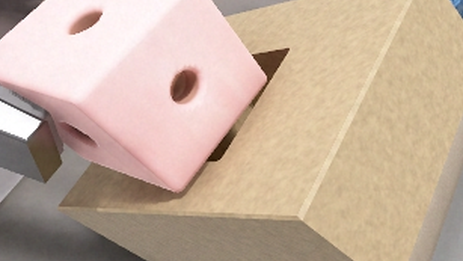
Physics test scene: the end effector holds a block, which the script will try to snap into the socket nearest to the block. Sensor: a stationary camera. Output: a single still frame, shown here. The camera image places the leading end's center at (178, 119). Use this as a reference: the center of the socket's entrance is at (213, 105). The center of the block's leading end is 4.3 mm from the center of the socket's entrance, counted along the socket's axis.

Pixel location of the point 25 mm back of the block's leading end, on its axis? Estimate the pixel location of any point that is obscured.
(99, 37)

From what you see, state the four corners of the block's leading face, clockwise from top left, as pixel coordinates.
(176, 57), (271, 79), (182, 196), (83, 159)

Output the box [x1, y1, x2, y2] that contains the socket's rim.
[135, 47, 291, 164]

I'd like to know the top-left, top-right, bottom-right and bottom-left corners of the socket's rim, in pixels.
(209, 62), (291, 47), (219, 161), (135, 164)

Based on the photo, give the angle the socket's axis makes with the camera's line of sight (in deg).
66°

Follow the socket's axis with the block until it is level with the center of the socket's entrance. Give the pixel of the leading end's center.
(194, 131)

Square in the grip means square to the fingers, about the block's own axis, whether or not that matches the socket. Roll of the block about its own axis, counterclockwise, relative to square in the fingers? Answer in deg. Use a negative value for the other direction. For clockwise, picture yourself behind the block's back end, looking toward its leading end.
-5

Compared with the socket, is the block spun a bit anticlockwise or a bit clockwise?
clockwise

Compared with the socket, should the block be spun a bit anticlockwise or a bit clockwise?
anticlockwise

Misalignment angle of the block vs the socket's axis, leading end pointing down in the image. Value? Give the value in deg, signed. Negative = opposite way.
+6

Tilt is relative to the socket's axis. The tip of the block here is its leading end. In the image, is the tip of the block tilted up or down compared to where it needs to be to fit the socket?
down

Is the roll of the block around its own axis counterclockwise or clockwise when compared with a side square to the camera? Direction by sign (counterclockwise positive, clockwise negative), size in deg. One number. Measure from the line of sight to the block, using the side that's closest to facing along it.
+19

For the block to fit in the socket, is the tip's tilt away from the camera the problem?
Yes

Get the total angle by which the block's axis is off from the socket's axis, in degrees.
16°
